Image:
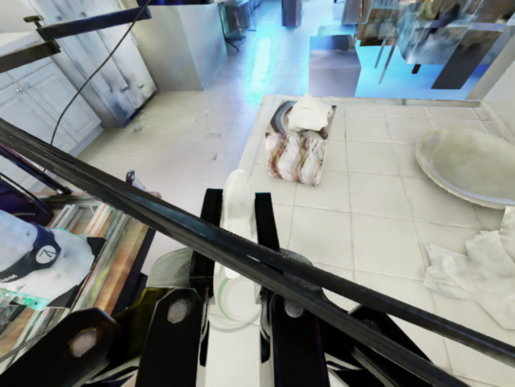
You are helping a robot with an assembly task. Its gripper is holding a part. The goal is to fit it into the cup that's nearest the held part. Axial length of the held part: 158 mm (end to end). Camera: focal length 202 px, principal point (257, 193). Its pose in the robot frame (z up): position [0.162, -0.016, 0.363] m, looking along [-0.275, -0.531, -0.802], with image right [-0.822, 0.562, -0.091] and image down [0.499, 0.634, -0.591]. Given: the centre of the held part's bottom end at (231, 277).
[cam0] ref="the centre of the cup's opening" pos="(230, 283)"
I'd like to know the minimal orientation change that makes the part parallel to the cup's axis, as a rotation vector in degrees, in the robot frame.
[8, 9, 0]

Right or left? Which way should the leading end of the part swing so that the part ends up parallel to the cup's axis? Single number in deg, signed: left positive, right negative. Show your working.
Leading end at (231, 277)
50 mm back along its center line: (232, 263)
If it were straight, that would be at (218, 261)
The difference has a component of 13.9 px right
At about 1.28 px/mm, that's 13.9 / 1.28 = 10.9 mm
Its back end leans asin(10.9 / 50) = 13° that way, so its leading end points left
Final answer: -13

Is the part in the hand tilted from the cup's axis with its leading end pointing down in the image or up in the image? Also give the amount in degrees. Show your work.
Leading end at (231, 277)
50 mm back along its center line: (232, 263)
If it were straight, that would be at (218, 261)
The difference has a component of 2.0 px down in the image
At about 1.32 px/mm, that's 2.0 / 1.32 = 1.5 mm
Its back end leans asin(1.5 / 50) = 2° that way, so its leading end points up in the image
Final answer: 2 degrees up

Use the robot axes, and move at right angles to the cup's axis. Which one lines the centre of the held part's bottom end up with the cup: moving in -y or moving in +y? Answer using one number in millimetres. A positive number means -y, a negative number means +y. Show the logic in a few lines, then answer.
Move right ≈ -10.6 mm, along [-0.83, 0.56, 0.00]
Move down in the image ≈ -5.6 mm, along [0.56, 0.83, 0.00]
y: -10.6 × 0.56 + -5.6 × 0.83 = -10.6 mm
Final answer: 10.6

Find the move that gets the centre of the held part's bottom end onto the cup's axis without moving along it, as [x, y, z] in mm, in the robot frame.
[5.6, -10.6, 0.0]

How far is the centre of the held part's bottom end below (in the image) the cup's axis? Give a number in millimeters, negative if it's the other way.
5.6

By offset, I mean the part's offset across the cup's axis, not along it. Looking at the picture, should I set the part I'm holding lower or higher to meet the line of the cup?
higher
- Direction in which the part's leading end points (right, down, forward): [-0.13, 0.56, 0.82]

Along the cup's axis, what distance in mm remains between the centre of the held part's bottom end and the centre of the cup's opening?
Unclear from this far: roughly 39 to 66 mm. A closer look would help.
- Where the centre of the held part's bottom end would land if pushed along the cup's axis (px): (239, 288)
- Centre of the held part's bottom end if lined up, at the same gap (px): (221, 272)
